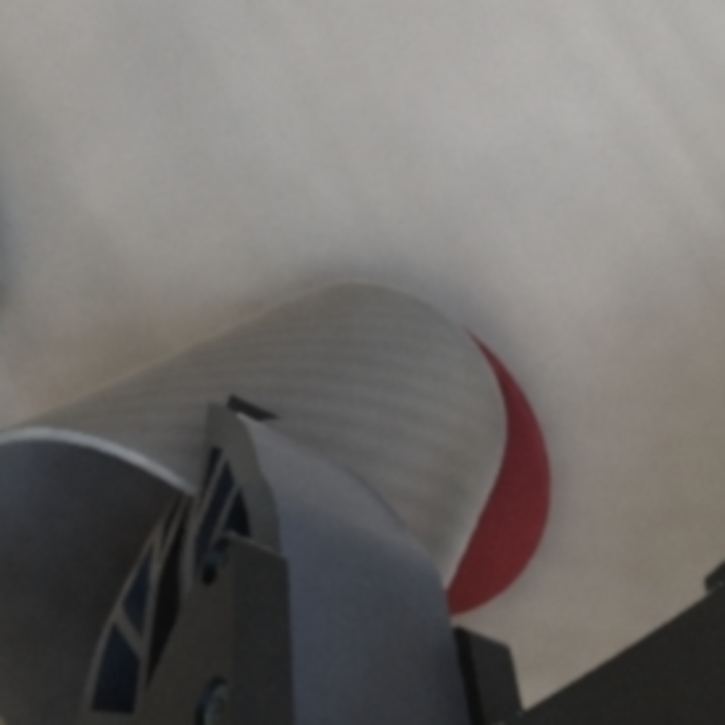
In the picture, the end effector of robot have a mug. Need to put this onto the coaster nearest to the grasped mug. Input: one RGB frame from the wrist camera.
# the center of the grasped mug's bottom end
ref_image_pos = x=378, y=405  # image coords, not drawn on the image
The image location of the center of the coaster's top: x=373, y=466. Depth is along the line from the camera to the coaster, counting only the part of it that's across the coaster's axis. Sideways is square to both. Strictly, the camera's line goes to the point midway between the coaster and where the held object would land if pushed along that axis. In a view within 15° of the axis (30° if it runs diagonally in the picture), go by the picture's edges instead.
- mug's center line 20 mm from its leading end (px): x=340, y=443
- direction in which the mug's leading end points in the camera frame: [0.51, -0.23, 0.83]
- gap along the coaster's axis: 3.9 mm
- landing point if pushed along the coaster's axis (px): x=386, y=398
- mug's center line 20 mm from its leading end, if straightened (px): x=337, y=440

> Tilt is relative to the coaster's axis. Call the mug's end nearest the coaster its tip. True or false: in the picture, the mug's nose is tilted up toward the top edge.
True

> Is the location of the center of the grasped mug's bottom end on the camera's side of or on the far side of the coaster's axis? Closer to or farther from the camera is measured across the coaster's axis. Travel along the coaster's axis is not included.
camera's side

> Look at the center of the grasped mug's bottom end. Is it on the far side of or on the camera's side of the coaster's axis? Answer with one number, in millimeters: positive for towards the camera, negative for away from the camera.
16.4
